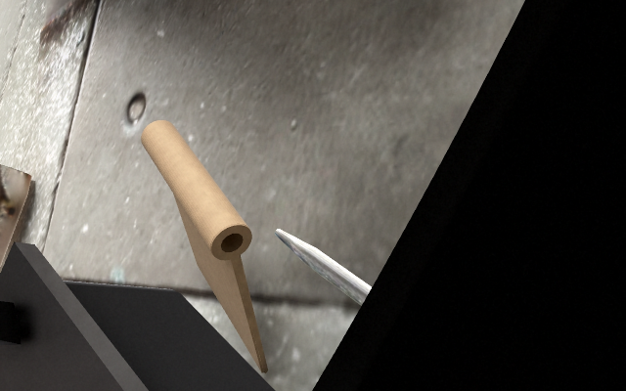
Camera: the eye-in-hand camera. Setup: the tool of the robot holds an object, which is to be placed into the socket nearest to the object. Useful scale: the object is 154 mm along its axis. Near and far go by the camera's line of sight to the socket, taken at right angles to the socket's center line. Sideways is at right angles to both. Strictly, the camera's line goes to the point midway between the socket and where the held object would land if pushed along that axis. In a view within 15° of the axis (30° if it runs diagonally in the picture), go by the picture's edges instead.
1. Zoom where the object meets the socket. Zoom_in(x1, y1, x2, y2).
zoom_in(170, 140, 360, 330)
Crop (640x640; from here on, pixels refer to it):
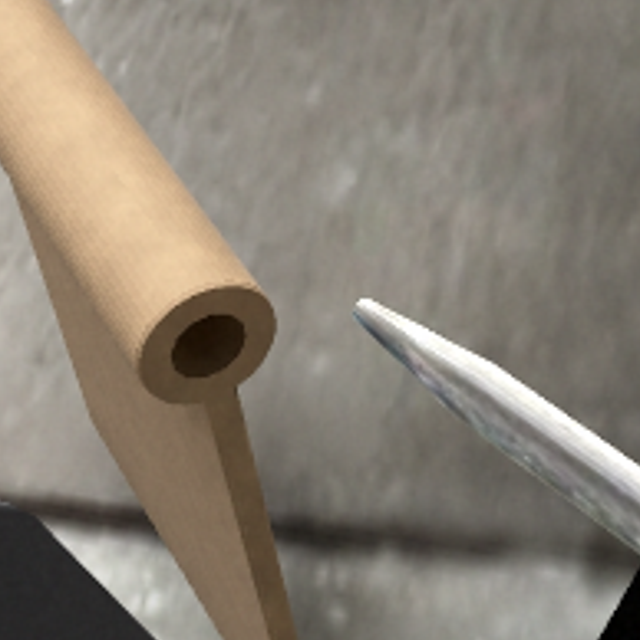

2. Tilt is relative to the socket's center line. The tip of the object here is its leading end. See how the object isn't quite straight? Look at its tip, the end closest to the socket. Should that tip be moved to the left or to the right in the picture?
Right

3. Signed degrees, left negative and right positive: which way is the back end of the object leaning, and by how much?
+13.1°

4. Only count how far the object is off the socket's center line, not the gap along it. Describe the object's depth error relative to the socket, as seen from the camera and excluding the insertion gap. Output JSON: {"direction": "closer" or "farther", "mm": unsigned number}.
{"direction": "farther", "mm": 5}

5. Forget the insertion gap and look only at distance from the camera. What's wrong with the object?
Too far from the camera.
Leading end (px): (361, 309)
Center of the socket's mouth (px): (208, 346)
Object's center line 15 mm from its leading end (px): (489, 401)
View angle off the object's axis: 53.7 deg
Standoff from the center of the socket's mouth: 1 mm
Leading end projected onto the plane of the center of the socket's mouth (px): (352, 298)
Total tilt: 13.6 deg
